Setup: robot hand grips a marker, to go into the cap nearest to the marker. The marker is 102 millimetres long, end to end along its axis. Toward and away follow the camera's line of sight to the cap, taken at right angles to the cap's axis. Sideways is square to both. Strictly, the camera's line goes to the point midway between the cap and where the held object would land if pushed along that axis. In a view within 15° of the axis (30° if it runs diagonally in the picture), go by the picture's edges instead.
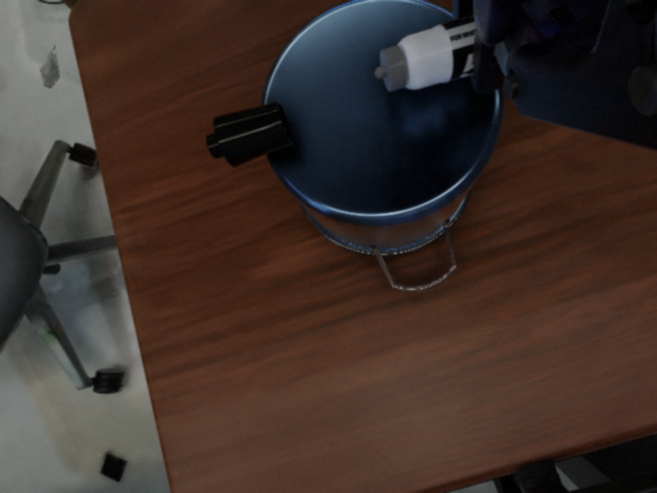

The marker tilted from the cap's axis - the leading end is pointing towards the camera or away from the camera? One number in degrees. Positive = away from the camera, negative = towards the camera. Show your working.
If it were straight, the marker would be seen about 96° from end-on
It's seen about 101° from end-on
Its tail end leans 101 - 96 = 5° away from the camera, so its leading end points towards the camera
=> -5

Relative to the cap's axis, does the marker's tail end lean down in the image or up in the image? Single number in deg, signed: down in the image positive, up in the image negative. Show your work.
Leading end at (374, 74)
20 mm back along its center line: (433, 56)
If it were straight, that would be at (434, 54)
The difference has a component of 2.4 px down in the image
At about 3.33 px/mm, that's 2.4 / 3.33 = 0.7 mm
Its tail end leans asin(0.7 / 20) = 2° that way, so its leading end points up in the image
=> 2

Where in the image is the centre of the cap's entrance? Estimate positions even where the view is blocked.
(285, 122)

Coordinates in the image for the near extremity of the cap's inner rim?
(283, 123)

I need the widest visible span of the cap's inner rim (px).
42 px

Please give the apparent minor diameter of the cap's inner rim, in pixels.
5 px

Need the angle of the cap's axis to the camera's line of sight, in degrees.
83°

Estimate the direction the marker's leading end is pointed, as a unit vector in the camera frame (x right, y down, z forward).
[-0.96, 0.27, 0.03]

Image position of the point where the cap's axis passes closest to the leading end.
(377, 91)

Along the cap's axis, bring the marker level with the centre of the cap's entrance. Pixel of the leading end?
(278, 107)
